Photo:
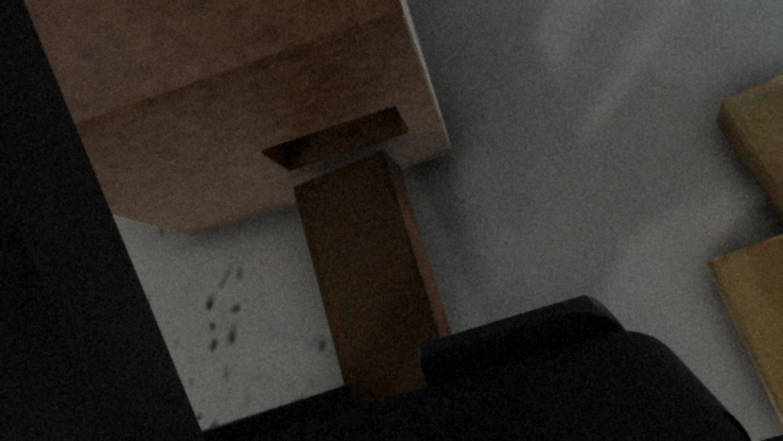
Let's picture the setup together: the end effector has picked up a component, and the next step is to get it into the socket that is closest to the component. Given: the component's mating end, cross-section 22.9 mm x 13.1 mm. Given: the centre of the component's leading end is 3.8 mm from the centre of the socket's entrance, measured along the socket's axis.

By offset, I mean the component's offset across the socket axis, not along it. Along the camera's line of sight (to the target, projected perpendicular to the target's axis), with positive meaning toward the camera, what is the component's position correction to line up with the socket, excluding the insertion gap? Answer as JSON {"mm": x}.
{"mm": 14.1}
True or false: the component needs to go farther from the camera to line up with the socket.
False
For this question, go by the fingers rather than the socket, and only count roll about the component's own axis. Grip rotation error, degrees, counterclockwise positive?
+7.9°
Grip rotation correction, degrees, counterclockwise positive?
-7.9°
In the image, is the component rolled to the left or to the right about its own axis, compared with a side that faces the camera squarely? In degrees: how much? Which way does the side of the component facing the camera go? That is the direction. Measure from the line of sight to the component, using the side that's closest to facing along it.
left, 16.3°
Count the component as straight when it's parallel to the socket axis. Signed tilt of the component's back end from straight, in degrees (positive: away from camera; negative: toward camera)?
-5.9°
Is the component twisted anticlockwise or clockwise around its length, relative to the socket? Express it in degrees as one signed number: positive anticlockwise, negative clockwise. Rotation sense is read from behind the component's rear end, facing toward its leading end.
6.9
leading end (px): [347, 175]
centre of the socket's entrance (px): [338, 141]
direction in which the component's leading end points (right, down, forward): [-0.28, -0.91, 0.29]
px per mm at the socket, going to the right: 4.8
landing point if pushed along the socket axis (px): [342, 160]
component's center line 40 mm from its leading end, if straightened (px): [394, 347]
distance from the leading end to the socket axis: 14.1 mm
